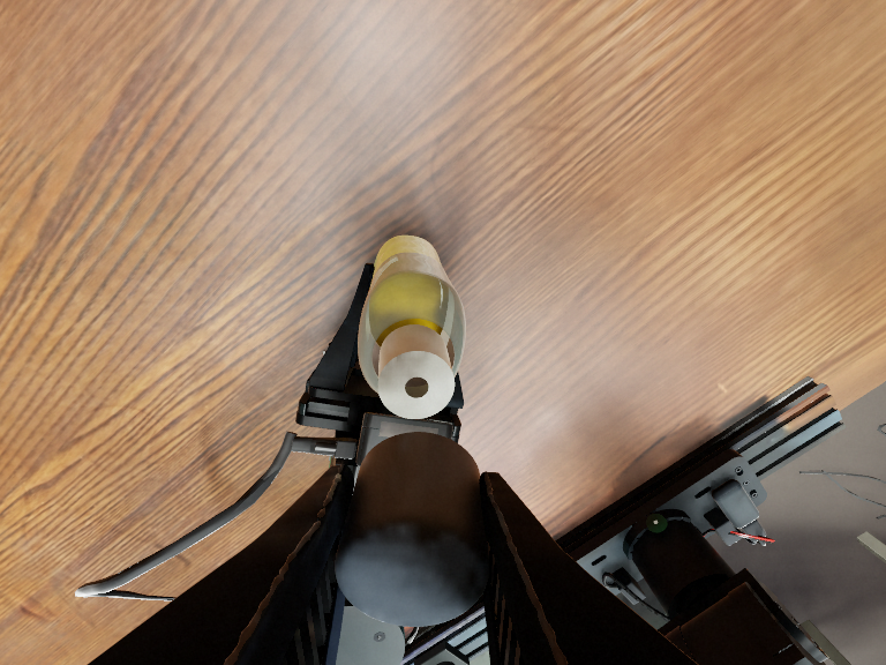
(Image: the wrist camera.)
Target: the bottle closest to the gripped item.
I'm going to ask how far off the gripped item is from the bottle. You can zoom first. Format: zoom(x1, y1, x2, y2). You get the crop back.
zoom(200, 260, 600, 660)
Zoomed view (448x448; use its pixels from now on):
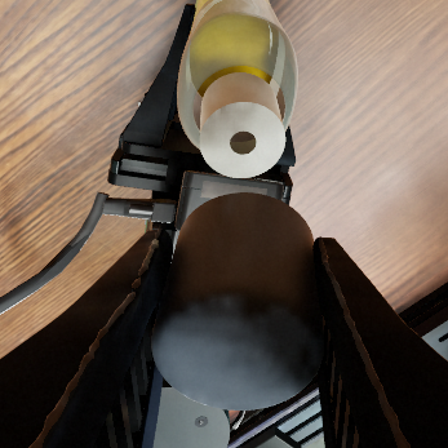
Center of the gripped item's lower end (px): [246, 250]
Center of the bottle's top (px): [243, 142]
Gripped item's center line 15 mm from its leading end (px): [241, 303]
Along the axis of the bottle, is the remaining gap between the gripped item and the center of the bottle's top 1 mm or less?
No
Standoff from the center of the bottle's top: 35.1 mm
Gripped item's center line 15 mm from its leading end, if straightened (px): [250, 303]
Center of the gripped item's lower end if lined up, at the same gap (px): [250, 218]
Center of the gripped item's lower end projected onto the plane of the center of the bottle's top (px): [240, 168]
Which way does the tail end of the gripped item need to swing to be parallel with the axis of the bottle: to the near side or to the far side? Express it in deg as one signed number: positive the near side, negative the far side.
-1
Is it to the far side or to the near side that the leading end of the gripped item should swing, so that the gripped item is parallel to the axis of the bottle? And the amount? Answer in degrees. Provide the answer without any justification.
Near side, 1°
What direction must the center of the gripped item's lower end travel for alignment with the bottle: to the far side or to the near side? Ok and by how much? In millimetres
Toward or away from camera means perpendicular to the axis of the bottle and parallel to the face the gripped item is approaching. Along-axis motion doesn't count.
Near side, 9.0 mm
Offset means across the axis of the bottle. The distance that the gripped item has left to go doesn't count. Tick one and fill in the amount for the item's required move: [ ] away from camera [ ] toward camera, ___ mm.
Toward camera, 9.0 mm
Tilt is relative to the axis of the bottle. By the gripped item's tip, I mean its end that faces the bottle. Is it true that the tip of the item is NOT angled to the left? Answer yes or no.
yes
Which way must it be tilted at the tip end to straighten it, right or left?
left
